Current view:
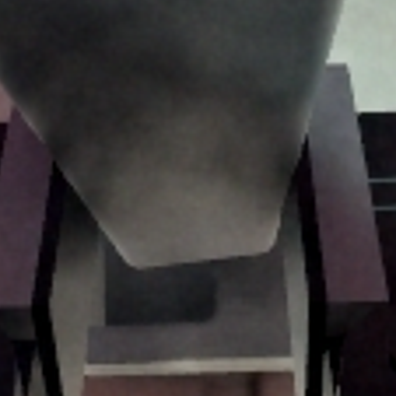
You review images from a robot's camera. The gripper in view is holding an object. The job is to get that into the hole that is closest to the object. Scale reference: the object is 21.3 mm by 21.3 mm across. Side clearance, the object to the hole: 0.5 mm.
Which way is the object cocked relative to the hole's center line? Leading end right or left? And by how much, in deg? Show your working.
Leading end at [191, 186]
50 mm back along its center line: [178, 104]
If it were straight, that would be at [132, 103]
The difference has a component of 45.5 px right
At about 9.65 px/mm, that's 45.5 / 9.65 = 4.7 mm
Its tail end leans asin(4.7 / 50) = 5° that way, so its leading end points left
Answer: Left, 5°
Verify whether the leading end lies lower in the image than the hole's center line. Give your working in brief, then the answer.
Leading end at [191, 186], hole at [139, 249]
Gap along the axis ≈ 8.9 mm
Pushed straight in, it lands at [199, 196]
Its miss has a component of 51.3 px up in the image
Scale that way ≈ 6.7 px/mm
Offset = 51.3 / 6.7 = 7.7 mm
Answer: No
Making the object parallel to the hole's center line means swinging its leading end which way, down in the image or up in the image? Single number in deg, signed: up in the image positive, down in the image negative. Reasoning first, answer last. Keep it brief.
Leading end at [191, 186]
50 mm back along its center line: [178, 104]
If it were straight, that would be at [132, 103]
The difference has a component of 2.7 px down in the image
At about 9.51 px/mm, that's 2.7 / 9.51 = 0.3 mm
Its tail end leans asin(0.3 / 50) = 0° that way
Answer: 0
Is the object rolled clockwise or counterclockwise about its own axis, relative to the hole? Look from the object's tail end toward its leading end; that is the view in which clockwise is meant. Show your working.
Across its leading end, its midline runs from [116, 196] to [266, 176]
Matched to the hole, that would run from [116, 189] to [267, 183]
So it's rolled about 5° counterclockwise
Answer: Counterclockwise
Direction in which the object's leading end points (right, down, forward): [0.06, 0.14, 0.99]
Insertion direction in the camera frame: [0.16, 0.15, 0.98]
